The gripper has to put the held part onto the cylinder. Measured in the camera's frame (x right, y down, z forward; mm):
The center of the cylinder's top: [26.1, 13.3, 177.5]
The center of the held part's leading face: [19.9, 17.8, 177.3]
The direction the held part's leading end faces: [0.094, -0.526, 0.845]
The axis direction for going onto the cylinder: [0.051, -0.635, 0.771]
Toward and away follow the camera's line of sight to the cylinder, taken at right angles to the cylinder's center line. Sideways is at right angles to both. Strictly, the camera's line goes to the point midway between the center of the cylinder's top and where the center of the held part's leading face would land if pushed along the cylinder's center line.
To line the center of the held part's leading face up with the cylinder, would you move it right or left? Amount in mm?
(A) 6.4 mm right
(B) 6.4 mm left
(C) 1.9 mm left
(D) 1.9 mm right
A
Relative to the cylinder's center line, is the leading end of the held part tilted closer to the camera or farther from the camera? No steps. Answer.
farther
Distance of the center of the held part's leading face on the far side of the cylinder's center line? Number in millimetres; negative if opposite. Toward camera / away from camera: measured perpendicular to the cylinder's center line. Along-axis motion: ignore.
2.6
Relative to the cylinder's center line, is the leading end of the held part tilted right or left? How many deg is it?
1 degree right
